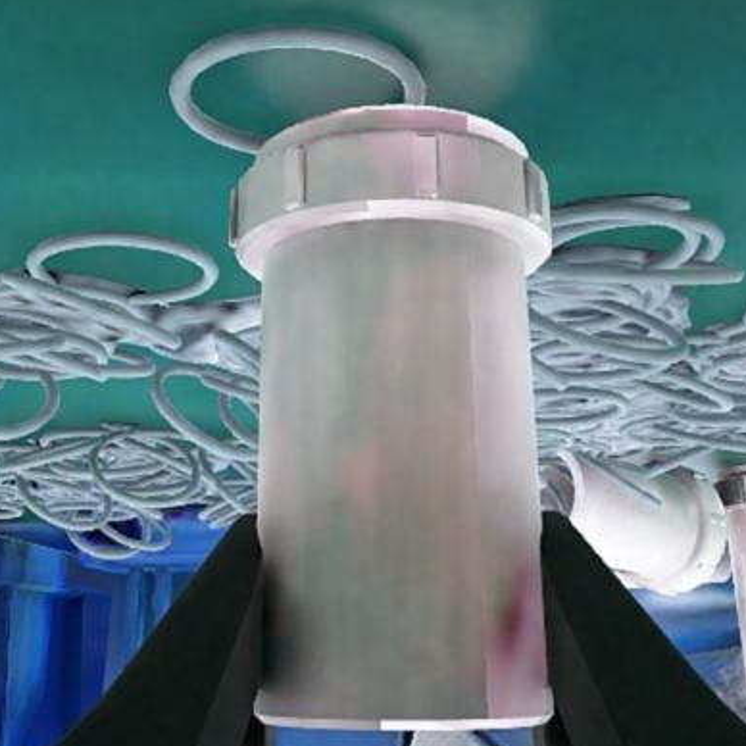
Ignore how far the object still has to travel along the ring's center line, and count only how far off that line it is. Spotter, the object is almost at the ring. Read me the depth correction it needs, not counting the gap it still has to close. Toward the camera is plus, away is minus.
+6 mm
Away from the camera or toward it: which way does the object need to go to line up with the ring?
toward
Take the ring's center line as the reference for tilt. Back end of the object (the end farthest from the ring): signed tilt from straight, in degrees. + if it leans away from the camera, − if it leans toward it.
2°
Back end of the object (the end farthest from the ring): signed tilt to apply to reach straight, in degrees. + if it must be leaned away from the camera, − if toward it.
-2°
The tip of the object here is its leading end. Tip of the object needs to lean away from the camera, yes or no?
Yes
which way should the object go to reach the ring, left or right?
left
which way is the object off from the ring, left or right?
right
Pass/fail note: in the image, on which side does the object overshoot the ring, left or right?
Right
